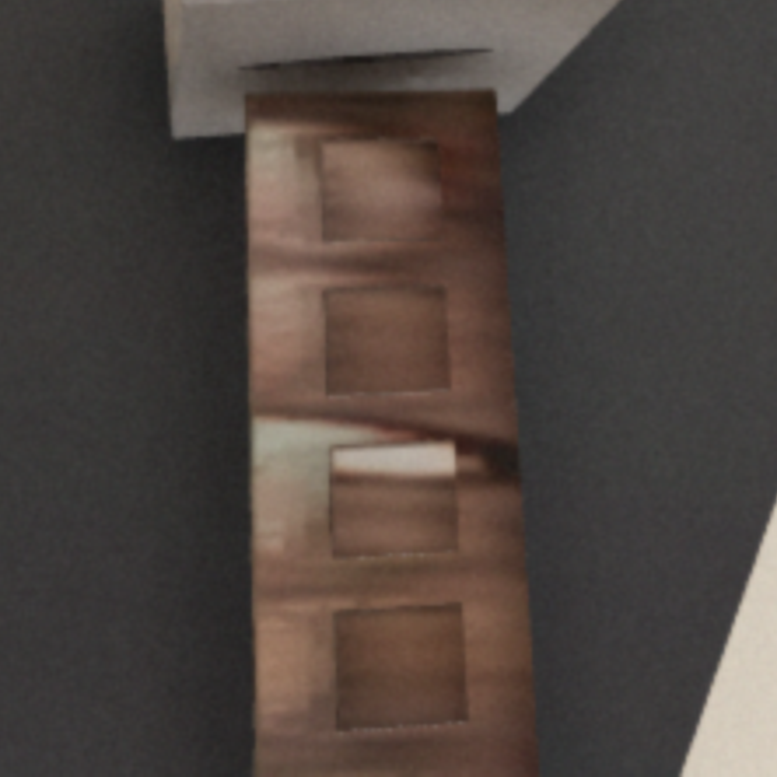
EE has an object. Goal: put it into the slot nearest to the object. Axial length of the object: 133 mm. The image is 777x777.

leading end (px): (371, 91)
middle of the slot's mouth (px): (367, 58)
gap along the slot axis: 0.38 cm
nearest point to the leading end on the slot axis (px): (370, 92)
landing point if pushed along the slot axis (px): (367, 58)
